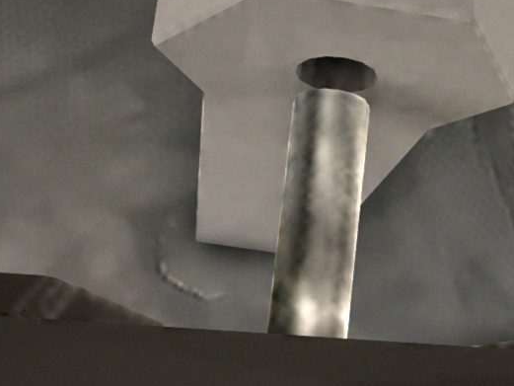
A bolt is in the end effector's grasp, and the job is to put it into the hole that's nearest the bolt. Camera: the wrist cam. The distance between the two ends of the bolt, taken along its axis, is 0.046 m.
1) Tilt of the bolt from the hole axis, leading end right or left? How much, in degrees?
0 degrees
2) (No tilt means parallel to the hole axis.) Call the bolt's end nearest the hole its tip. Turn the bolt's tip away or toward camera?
away
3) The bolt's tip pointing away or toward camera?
toward
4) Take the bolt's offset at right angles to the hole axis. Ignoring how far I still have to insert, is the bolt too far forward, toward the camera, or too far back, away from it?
It's too far back.
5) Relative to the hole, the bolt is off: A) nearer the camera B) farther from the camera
B
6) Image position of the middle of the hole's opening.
(336, 75)
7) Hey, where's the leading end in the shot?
(332, 99)
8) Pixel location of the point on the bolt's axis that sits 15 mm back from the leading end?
(317, 240)
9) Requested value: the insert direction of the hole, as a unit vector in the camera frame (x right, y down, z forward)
[0.11, -0.95, 0.30]
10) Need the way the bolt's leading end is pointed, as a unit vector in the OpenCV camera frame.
[0.11, -0.96, 0.25]
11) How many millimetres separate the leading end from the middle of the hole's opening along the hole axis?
2 mm
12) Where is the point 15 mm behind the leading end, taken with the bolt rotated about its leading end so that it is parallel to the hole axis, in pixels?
(317, 238)
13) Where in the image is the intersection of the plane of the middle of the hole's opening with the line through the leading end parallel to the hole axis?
(334, 77)
